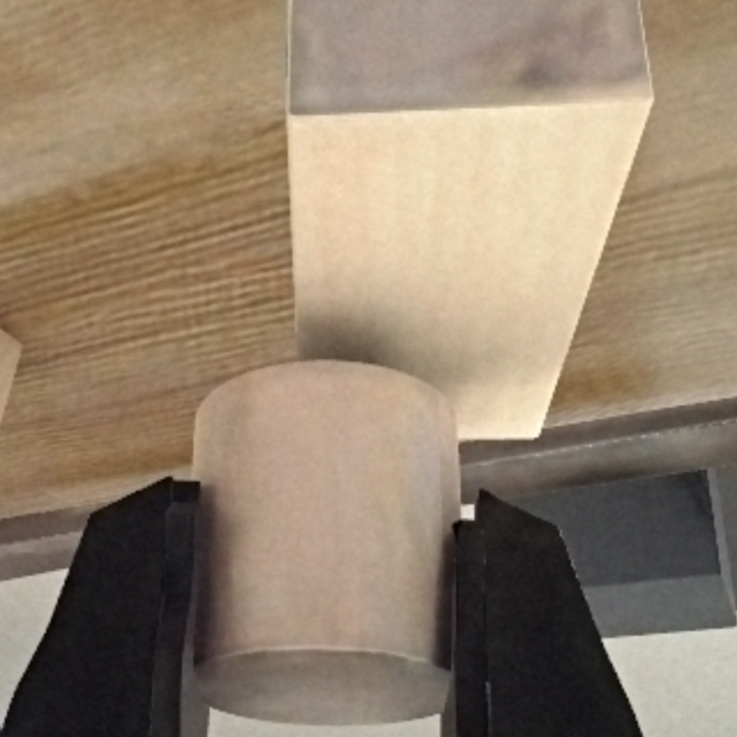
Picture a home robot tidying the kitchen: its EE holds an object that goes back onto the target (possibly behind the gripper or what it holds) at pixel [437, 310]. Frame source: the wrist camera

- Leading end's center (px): [324, 424]
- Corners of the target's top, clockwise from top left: [283, 111], [658, 102], [539, 443], [299, 441]
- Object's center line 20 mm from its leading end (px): [323, 596]
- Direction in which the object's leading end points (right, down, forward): [0.05, -0.90, 0.44]
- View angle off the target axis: 57°
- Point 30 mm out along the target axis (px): [447, 586]
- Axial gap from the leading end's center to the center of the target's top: 7 mm
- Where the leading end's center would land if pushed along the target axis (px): [325, 370]
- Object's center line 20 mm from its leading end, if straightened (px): [322, 596]
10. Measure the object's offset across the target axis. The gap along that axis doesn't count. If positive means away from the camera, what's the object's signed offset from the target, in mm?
+12 mm
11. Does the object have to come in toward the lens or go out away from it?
in
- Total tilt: 0°
